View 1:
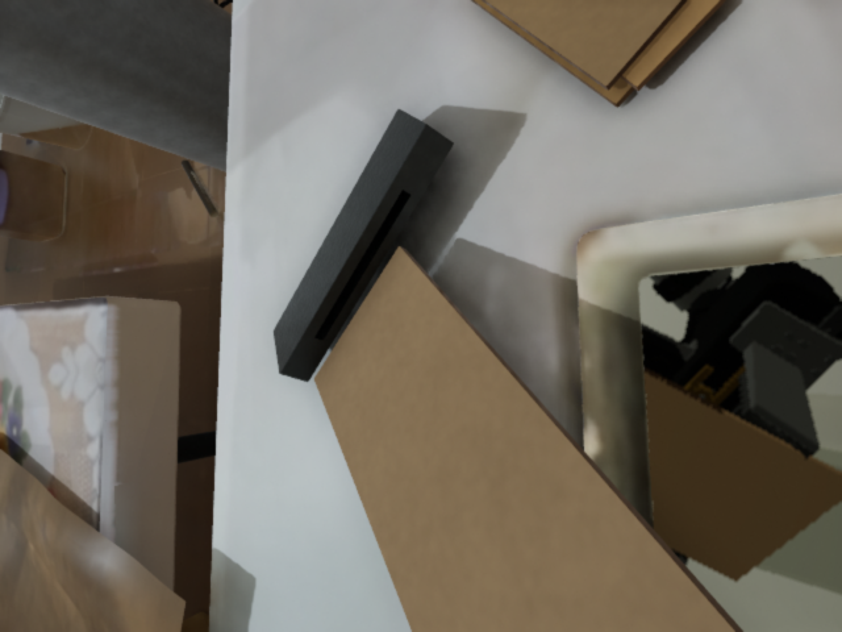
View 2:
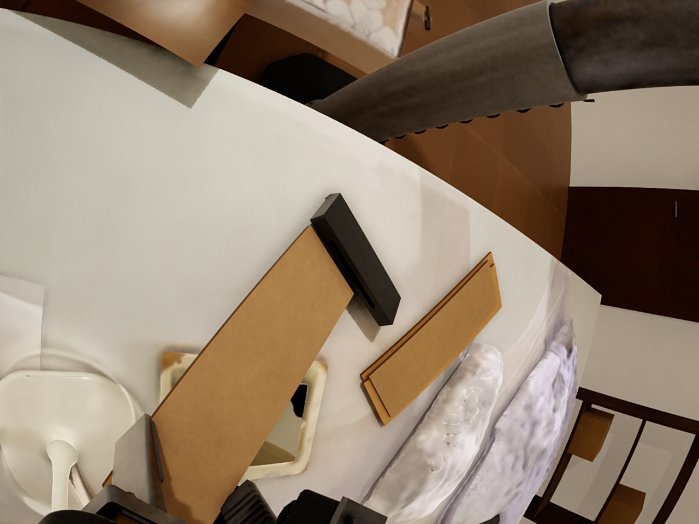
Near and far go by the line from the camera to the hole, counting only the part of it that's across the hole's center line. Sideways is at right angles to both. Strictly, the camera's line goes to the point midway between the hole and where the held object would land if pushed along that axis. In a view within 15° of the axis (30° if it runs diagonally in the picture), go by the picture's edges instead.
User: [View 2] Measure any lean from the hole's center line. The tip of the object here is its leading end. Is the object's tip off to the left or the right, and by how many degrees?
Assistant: The right, 4°

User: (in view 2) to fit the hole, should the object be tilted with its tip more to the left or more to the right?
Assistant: left

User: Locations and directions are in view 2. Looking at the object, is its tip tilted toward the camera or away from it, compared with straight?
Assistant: toward

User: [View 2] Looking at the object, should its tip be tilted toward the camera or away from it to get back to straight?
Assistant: away

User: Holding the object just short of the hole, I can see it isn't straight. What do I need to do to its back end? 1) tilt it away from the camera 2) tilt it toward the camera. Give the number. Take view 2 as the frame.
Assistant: 2

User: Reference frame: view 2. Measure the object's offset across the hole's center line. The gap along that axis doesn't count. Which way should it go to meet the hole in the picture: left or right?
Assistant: Right

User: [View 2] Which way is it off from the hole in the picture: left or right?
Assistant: Left

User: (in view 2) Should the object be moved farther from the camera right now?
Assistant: Yes

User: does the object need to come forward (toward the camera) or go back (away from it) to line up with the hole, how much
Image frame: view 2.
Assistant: back, 3.7 mm

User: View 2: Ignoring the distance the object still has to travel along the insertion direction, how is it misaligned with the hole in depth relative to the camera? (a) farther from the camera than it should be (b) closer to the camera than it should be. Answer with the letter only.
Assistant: b
